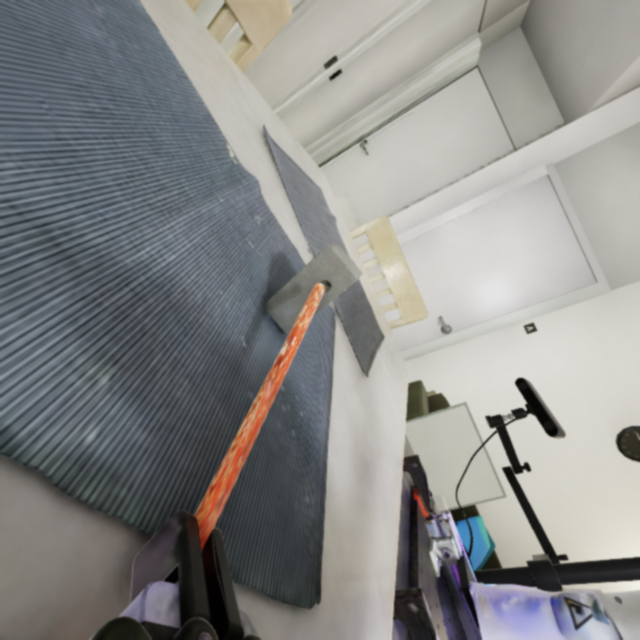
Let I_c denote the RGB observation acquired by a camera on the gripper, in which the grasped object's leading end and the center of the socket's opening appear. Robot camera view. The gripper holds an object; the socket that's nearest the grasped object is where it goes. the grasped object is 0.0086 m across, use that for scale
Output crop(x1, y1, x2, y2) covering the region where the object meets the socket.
crop(270, 230, 370, 330)
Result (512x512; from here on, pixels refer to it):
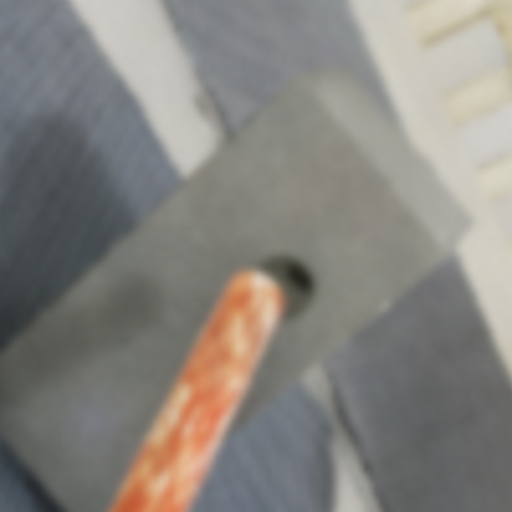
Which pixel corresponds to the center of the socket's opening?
(281, 288)
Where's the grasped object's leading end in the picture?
(256, 295)
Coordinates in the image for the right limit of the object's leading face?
(284, 297)
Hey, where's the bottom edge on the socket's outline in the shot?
(281, 320)
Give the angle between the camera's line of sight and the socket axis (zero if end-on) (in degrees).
16
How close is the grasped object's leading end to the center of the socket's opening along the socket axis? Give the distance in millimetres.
Unclear from this far: probably 16 to 41 mm. A closer look would settle it.
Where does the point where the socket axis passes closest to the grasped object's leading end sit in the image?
(247, 314)
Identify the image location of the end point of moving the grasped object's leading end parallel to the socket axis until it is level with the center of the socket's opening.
(289, 270)
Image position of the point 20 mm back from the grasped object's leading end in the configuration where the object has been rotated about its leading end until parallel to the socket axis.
(220, 321)
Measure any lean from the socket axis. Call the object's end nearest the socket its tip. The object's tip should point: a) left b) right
a
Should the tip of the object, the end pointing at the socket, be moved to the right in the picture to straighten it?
No
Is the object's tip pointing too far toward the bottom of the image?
No
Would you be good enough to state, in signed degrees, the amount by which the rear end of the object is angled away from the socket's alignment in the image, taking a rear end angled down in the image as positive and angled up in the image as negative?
+25°
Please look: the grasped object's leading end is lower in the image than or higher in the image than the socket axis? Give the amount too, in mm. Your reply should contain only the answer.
2.9 mm higher
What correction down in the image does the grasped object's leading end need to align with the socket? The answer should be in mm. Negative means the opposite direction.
2.9
